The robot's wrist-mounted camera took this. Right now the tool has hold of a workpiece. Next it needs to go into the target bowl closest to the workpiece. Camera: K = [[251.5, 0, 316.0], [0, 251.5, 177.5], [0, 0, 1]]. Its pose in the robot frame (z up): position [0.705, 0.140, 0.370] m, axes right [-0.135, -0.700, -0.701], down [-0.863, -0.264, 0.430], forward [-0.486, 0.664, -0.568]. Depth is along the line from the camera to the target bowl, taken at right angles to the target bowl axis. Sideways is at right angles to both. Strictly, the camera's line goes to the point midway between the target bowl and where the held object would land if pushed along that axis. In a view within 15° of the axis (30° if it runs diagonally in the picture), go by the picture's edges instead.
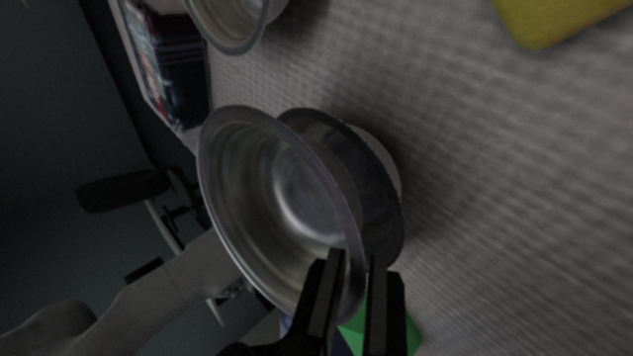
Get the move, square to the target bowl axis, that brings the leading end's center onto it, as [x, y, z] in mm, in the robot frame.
[-10.4, 3.8, 0.0]

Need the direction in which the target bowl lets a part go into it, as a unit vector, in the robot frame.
[0.00, 0.00, -1.00]

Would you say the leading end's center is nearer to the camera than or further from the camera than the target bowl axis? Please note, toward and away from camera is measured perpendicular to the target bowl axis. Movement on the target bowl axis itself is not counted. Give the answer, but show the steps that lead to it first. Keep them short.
Leading end at [312, 193], target bowl at [321, 196]
Gap along the axis ≈ 11.2 mm
Pushed straight in, it lands at [323, 186]
Its miss has a component of 7.4 px nearer to the camera
Scale that way ≈ 0.77 px/mm
Offset = 7.4 / 0.77 = 9.6 mm
Answer: Nearer

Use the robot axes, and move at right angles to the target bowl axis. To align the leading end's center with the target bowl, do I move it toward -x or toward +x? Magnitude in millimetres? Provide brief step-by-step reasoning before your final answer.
Move toward the bottom of the picture ≈ 5.4 mm, along [-0.76, -0.65, 0.00]
Move further from the camera ≈ 9.6 mm, along [-0.65, 0.76, 0.00]
x: 5.4 × -0.76 + 9.6 × -0.65 = -10.3 mm
Answer: 10.3 mm -x

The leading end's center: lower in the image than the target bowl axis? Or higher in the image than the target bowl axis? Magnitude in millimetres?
5.4 mm higher

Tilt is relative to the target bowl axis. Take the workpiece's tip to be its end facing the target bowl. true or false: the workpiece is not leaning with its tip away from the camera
false

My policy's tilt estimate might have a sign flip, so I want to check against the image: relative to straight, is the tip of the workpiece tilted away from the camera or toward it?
The tip is tilted away from the camera.

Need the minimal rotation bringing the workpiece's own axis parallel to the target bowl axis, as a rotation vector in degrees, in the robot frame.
[-6, -6, 0]

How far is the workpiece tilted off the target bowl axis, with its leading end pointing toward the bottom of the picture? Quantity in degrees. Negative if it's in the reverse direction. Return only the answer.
1
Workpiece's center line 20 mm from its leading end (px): [292, 206]
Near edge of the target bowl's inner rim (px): [371, 164]
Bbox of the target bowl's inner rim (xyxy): [272, 118, 393, 264]
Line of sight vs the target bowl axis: 57 deg
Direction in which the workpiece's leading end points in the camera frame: [0.63, -0.36, 0.69]
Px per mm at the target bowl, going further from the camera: 0.7
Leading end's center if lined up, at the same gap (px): [310, 203]
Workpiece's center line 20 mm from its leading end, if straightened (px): [290, 207]
